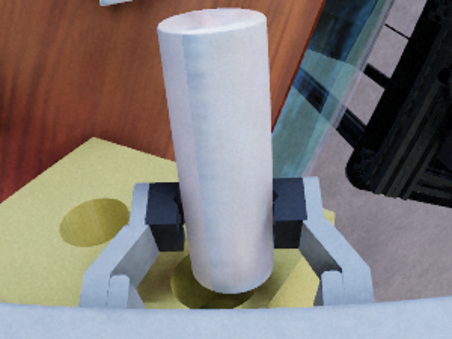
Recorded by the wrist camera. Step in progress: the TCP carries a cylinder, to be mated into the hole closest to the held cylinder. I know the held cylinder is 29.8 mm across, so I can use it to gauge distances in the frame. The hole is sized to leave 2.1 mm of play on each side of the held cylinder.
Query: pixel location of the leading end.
(232, 265)
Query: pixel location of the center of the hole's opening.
(215, 277)
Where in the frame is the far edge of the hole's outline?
(211, 246)
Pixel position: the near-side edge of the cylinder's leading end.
(238, 293)
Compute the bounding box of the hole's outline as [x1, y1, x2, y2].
[171, 245, 260, 312]
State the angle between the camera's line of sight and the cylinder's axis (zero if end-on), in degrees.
47
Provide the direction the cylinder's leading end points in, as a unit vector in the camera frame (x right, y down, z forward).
[0.10, 0.85, 0.52]
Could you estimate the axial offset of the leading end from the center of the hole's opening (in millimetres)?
6
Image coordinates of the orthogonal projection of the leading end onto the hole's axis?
(213, 265)
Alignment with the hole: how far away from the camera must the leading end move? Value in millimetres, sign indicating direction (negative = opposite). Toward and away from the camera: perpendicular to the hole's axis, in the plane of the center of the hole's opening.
1
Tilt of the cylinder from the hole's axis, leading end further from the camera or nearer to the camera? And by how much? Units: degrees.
4 degrees nearer
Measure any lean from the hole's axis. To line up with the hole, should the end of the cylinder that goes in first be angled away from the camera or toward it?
away
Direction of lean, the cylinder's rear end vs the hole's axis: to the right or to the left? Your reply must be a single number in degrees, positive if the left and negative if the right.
-2
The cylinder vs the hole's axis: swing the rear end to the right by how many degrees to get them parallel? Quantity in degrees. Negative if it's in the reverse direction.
-2
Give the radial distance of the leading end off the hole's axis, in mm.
7
